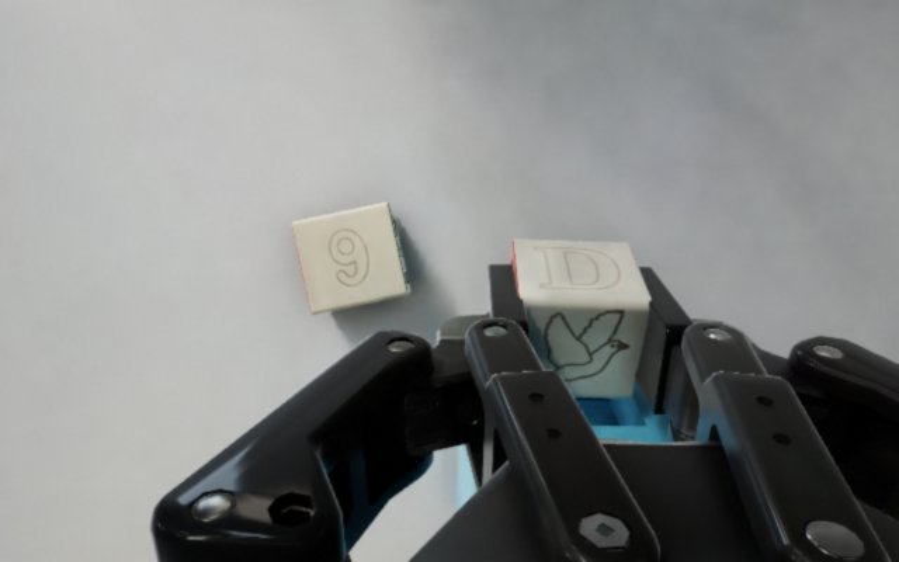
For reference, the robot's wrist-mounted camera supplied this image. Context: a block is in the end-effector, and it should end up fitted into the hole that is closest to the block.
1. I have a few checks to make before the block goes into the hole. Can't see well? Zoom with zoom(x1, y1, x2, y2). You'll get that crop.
zoom(440, 200, 730, 490)
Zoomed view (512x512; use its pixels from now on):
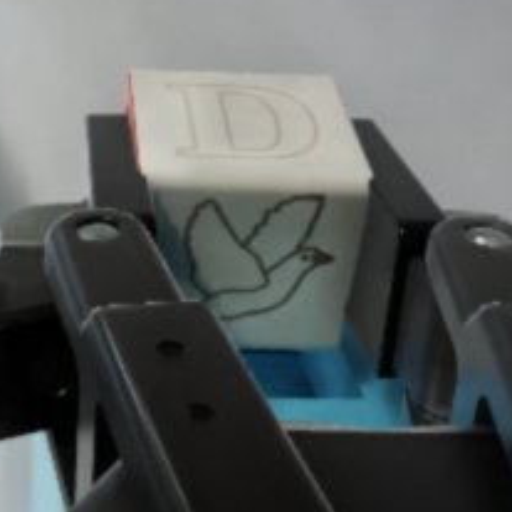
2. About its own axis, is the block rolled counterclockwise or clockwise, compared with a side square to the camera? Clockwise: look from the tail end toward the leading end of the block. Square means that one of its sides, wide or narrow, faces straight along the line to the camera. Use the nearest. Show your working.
Across its leading end, its midline runs from [118, 282] to [319, 289]
Square to the camera, that would run from [119, 269] to [321, 303]
So it's rolled about 12° counterclockwise
Answer: counterclockwise
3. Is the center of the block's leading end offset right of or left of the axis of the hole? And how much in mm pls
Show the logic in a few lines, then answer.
Leading end at [218, 286], hole at [233, 336]
Gap along the axis ≈ 8.5 mm
Pushed straight in, it lands at [212, 332]
Its miss has a component of 20.8 px left
Scale that way ≈ 6.55 px/mm
Offset = 20.8 / 6.55 = 3.2 mm
Answer: left, 3.2 mm
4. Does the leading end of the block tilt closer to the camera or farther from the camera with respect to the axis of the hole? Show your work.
If it were straight, the block would be seen about 60° from end-on
It's seen about 51° from end-on
Its tail end leans 60 - 51 = 9° closer to the camera, so its leading end points farther from the camera
Answer: farther
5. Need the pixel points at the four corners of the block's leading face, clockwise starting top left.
[114, 224], [302, 231], [339, 357], [122, 349]
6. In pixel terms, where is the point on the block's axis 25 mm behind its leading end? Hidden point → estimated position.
[239, 148]
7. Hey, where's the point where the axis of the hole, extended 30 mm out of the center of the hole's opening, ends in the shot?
[256, 161]
